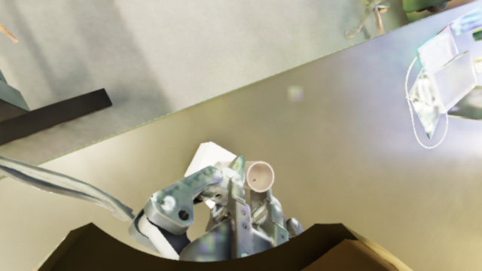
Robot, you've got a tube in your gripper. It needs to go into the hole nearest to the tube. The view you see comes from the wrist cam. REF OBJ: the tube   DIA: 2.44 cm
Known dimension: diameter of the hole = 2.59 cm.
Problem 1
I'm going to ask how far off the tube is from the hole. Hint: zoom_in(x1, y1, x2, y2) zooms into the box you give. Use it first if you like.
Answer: zoom_in(200, 110, 300, 210)
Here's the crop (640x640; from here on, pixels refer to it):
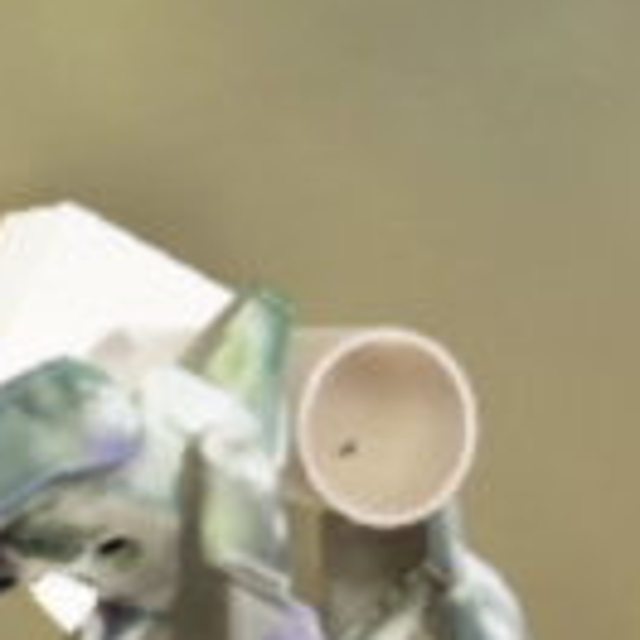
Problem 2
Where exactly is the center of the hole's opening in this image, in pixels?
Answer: (136, 388)
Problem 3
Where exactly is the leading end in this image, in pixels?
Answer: (182, 394)
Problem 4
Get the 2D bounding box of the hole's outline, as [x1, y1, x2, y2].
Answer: [75, 325, 194, 452]
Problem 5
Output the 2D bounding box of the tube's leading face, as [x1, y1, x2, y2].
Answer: [118, 328, 245, 461]
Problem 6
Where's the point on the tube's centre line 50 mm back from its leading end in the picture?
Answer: (279, 409)
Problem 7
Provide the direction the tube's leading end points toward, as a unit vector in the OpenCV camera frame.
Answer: [-0.34, 0.11, 0.93]
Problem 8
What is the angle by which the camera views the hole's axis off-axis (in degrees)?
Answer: 22°
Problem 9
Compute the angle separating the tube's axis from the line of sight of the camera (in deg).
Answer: 17°
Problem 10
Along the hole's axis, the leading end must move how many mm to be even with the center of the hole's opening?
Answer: Hard to tell at this size: roughly 12 to 42 mm. A closer look would help.
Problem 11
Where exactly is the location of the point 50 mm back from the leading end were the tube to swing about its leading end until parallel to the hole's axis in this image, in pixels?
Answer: (313, 414)
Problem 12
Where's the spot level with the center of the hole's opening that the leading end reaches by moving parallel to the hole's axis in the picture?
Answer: (123, 385)
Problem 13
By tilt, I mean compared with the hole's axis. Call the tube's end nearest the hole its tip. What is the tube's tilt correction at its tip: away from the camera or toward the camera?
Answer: The tip needs 7° toward the camera.
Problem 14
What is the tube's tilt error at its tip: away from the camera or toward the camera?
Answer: The tip is off by 7° away from the camera.
